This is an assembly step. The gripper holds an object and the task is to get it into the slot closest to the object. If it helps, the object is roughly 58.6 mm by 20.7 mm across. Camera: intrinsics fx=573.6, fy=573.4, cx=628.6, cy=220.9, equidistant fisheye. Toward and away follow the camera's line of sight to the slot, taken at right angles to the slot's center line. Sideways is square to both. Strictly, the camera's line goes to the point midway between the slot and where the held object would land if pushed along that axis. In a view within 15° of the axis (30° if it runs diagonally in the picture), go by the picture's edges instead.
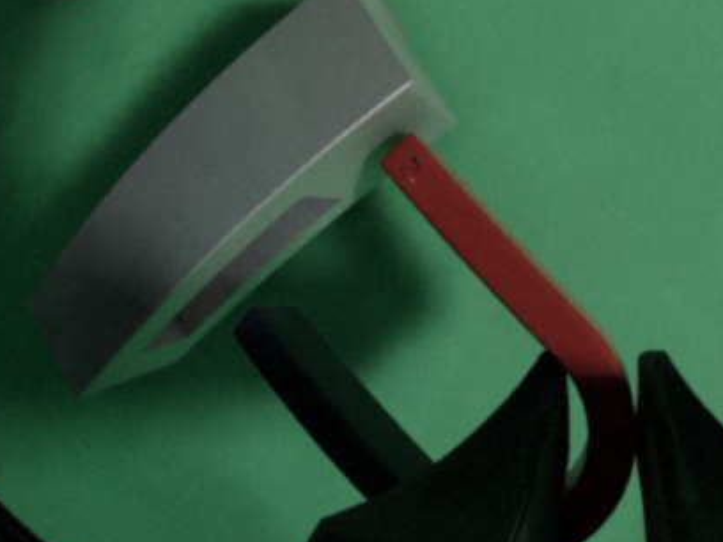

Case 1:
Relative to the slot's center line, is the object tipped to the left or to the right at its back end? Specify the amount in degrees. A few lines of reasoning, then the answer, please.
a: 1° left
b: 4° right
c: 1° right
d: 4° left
Leading end at (331, 239)
50 mm back along its center line: (487, 417)
If it were straight, that would be at (469, 426)
The difference has a component of 15.2 px to the right
At about 4.63 px/mm, that's 15.2 / 4.63 = 3.3 mm
Its back end leans asin(3.3 / 50) = 4° that way, so its leading end points to the left
Final answer: b

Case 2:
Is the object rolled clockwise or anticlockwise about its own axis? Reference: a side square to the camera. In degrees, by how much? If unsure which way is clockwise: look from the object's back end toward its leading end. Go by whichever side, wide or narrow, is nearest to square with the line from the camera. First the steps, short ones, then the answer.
Across its leading end, its midline runs from (253, 328) to (425, 142)
Square to the camera, that would run from (233, 326) to (433, 156)
So it's rolled about 18° anticlockwise
Final answer: anticlockwise, 18°

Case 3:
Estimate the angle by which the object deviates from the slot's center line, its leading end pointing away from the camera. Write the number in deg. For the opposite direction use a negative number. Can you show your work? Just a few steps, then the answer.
If it were straight, the object would be seen about 78° from end-on
It's seen about 68° from end-on
Its back end leans 78 - 68 = 10° nearer to the camera, so its leading end points further from the camera
Final answer: 10

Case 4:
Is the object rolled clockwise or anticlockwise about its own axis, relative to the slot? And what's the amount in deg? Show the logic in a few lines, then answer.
Across its leading end, its midline runs from (253, 328) to (425, 142)
Matched to the slot, that would run from (254, 328) to (424, 142)
So it's rolled about 0°
Final answer: 0°
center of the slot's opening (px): (234, 277)
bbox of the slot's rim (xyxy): [138, 195, 342, 353]
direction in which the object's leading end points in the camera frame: [-0.70, -0.71, 0.05]
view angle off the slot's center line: 76°
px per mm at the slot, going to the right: 4.2
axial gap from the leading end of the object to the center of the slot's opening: 7.8 mm
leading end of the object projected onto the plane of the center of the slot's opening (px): (312, 209)
